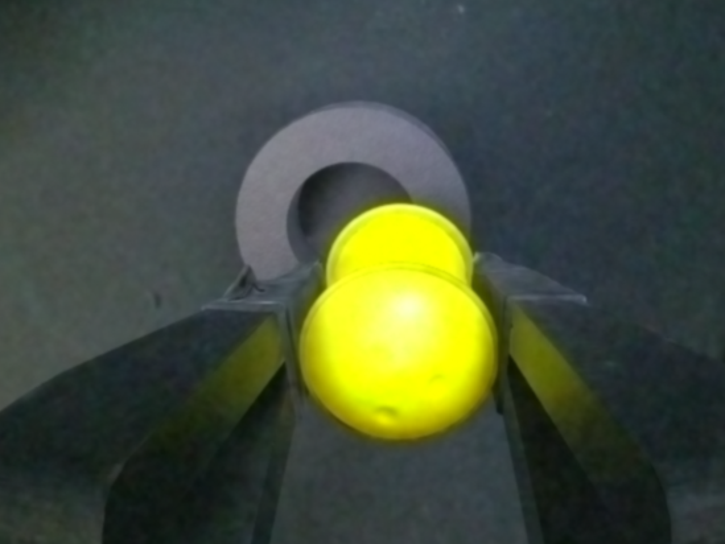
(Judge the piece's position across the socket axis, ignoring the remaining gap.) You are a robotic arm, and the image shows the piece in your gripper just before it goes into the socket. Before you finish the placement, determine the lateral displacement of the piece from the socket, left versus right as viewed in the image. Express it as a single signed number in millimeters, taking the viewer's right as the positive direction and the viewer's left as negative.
+14.1 mm

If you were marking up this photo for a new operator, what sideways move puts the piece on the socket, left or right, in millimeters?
Left, 14.1 mm

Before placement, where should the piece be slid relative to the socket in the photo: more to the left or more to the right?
It should be slid more to the left.

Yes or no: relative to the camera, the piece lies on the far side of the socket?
Yes
